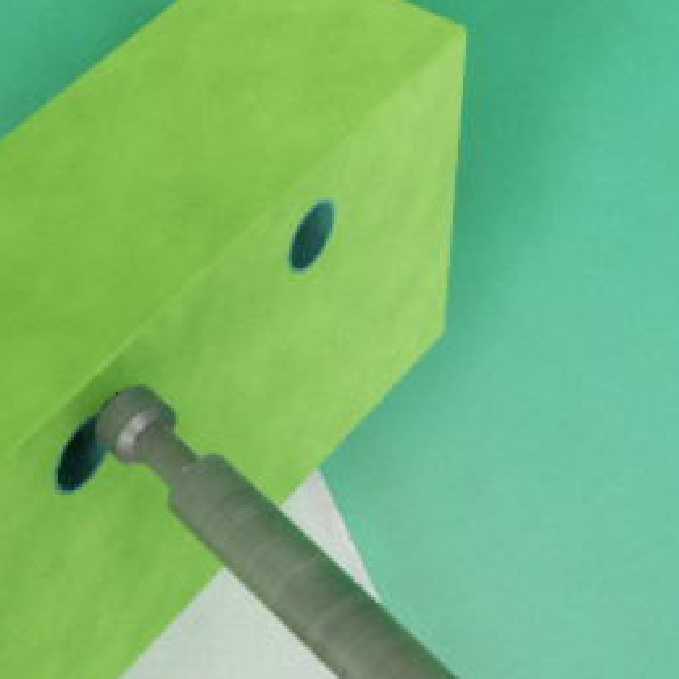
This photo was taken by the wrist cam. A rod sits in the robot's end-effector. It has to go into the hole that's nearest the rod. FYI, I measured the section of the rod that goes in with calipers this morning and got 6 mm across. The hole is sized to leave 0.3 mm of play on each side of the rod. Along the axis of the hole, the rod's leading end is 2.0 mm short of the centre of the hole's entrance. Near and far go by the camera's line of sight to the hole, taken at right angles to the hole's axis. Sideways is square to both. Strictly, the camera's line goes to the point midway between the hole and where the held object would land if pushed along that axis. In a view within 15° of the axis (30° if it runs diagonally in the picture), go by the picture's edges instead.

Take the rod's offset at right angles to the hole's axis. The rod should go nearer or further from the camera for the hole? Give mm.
Further, 2.4 mm.
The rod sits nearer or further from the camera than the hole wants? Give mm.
Nearer, 2.4 mm.
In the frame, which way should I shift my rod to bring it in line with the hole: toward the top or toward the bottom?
bottom
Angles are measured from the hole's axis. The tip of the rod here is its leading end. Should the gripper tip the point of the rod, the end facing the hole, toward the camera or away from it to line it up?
Toward the camera
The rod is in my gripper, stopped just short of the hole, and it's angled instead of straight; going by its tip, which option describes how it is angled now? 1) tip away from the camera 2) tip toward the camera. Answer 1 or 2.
1
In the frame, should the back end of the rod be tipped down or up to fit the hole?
up
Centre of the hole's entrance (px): (83, 453)
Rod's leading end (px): (119, 409)
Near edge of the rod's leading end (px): (101, 397)
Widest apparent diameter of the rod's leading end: 75 px
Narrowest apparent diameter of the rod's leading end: 42 px
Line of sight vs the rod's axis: 56°
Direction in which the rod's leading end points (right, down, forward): [-0.64, -0.51, 0.58]
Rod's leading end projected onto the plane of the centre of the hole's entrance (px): (100, 398)
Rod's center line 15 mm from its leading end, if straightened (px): (270, 495)
